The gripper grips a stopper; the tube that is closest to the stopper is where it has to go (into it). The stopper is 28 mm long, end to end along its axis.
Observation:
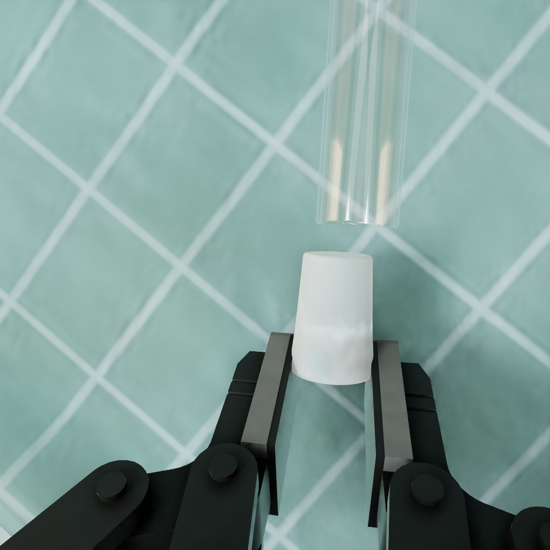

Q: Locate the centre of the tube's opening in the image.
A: [356, 225]

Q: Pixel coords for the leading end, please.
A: [337, 253]

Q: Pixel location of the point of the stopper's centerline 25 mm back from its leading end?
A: [331, 358]

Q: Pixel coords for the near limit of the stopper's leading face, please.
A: [336, 256]

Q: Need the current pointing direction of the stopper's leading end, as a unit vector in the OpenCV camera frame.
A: [0.04, -0.99, -0.13]

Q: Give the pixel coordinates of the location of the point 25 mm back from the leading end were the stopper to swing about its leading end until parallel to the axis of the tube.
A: [330, 359]

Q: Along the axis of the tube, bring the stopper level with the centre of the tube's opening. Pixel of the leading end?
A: [339, 223]

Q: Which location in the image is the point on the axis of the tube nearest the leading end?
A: [354, 253]
